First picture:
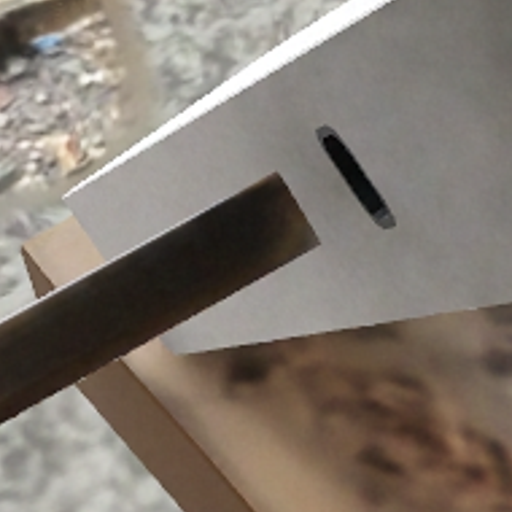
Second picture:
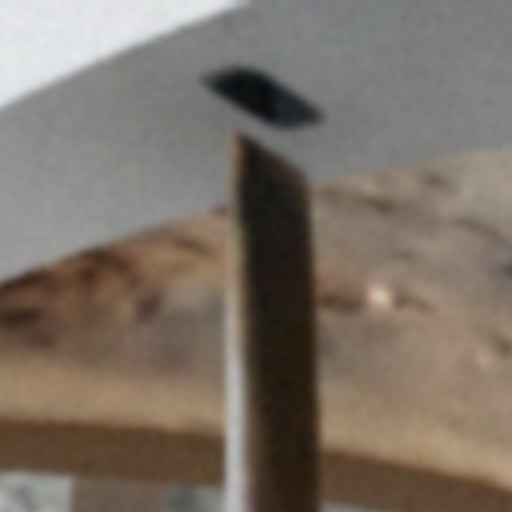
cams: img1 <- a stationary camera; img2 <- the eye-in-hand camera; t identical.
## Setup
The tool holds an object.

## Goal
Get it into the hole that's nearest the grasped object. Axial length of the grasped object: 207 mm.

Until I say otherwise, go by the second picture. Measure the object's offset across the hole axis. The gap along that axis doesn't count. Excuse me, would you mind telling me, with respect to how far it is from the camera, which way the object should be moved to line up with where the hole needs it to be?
Farther from the camera

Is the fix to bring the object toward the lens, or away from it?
Away from the lens, 1.5 mm.

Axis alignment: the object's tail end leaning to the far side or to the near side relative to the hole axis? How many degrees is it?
near side, 8.6°

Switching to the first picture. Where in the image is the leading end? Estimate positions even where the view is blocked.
(298, 207)

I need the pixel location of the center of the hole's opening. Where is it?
(355, 177)

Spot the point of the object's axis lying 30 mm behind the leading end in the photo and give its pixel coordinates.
(53, 343)

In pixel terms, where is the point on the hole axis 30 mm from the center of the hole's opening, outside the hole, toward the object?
(130, 343)

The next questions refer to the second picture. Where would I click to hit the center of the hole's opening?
(264, 99)

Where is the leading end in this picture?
(270, 152)

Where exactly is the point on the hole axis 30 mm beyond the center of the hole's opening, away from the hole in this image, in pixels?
(271, 368)

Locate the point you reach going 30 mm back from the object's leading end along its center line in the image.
(274, 423)

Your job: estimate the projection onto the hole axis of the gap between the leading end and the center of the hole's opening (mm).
7.5 mm

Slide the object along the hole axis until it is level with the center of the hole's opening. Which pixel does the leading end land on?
(267, 91)

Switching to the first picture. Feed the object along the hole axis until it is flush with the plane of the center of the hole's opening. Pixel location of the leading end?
(353, 167)
